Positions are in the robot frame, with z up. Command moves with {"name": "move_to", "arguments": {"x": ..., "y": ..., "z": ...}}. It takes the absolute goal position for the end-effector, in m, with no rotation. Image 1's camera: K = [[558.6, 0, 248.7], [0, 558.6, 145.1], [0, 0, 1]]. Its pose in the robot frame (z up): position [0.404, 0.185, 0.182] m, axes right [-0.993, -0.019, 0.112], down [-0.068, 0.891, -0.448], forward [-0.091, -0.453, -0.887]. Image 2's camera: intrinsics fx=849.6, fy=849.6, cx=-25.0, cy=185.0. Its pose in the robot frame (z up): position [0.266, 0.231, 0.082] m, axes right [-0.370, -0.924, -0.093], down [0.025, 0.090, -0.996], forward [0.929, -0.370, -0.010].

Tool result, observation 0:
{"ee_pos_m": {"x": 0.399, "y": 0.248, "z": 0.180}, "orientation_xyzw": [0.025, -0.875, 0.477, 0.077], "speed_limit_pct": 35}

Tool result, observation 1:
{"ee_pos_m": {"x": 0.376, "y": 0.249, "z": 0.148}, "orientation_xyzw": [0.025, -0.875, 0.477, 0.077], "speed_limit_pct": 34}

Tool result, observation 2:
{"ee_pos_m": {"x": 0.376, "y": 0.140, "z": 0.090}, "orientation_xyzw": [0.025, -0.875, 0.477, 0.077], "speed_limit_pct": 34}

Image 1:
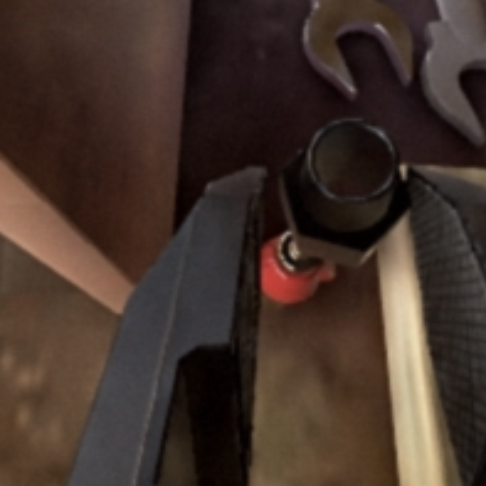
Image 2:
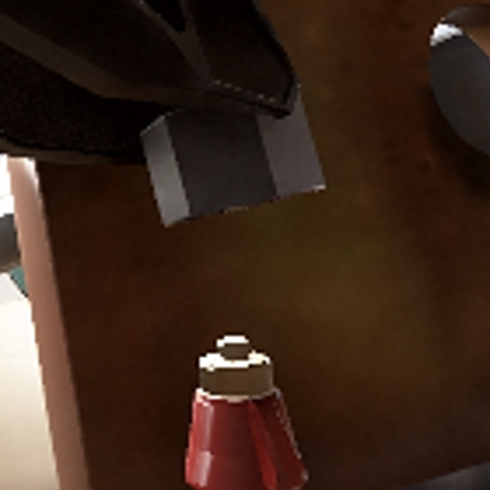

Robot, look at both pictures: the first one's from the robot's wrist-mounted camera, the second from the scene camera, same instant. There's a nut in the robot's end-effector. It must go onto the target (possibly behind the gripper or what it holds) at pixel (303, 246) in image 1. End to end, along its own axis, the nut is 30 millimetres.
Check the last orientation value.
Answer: [0.025, -0.875, 0.477, 0.077]
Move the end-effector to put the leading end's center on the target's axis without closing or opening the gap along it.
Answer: {"name": "move_to", "arguments": {"x": 0.379, "y": 0.142, "z": 0.090}}
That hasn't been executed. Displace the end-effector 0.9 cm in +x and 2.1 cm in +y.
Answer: {"name": "move_to", "arguments": {"x": 0.385, "y": 0.161, "z": 0.090}}
